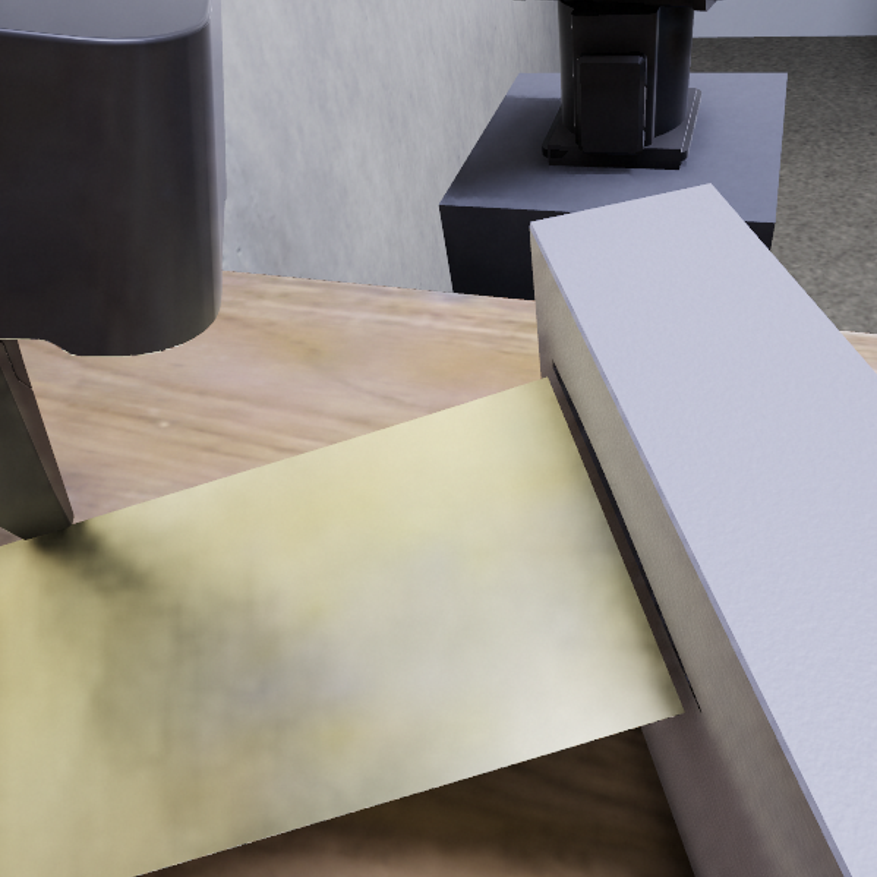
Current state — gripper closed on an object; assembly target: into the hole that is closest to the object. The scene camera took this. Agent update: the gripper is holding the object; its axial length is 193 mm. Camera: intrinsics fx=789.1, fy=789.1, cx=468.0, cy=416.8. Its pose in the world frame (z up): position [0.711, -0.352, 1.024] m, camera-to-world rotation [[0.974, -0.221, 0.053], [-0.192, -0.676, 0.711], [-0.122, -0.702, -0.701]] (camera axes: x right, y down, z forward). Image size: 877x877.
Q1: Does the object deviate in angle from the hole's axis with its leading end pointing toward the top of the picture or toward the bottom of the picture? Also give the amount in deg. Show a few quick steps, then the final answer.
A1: Leading end at (603, 512)
50 mm back along its center line: (354, 587)
If it were straight, that would be at (347, 572)
The difference has a component of 16.7 px toward the bottom of the picture
At about 5.33 px/mm, that's 16.7 / 5.33 = 3.1 mm
Its back end leans asin(3.1 / 50) = 4° that way, so its leading end points toward the top of the picture
=> up, 4°

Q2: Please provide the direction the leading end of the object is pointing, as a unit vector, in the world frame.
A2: [0.99, 0.00, 0.10]

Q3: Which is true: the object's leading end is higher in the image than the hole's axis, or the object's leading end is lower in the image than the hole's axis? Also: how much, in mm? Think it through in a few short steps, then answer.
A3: Leading end at (603, 512), hole at (612, 498)
Gap along the axis ≈ 1.8 mm
Pushed straight in, it lands at (612, 510)
Its miss has a component of 11.2 px toward the bottom of the picture
Scale that way ≈ 5.31 px/mm
Offset = 11.2 / 5.31 = 2.1 mm
=> lower, 2.1 mm

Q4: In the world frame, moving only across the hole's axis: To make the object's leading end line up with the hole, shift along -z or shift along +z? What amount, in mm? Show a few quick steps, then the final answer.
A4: Move toward the bottom of the picture ≈ -2.1 mm, along [0.00, -0.80, -0.60]
Move to the far side ≈ -2.3 mm, along [0.00, 0.60, -0.80]
z: -2.1 × -0.6 + -2.3 × -0.8 = 3.1 mm
=> +z, 3.1 mm

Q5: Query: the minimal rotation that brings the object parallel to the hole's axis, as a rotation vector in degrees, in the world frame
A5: [0, 6, 0]

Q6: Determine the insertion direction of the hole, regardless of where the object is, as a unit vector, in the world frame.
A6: [1.00, 0.00, 0.00]

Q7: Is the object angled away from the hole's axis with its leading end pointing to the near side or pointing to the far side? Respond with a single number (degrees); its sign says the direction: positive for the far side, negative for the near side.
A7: -5

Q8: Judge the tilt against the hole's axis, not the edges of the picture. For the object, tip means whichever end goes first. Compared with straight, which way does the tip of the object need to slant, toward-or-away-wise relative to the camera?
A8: Away from the camera

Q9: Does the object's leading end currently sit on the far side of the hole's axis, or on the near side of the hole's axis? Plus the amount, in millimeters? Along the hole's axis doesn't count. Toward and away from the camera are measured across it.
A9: far side, 2.3 mm

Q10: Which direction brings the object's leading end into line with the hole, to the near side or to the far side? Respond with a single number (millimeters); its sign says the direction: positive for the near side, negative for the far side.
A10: 2.3
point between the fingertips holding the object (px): (11, 695)
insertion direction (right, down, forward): [0.97, -0.22, 0.05]
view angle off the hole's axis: 78°
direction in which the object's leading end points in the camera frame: [0.96, -0.29, -0.02]
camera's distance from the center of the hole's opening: 15.3 cm
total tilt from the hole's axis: 6°
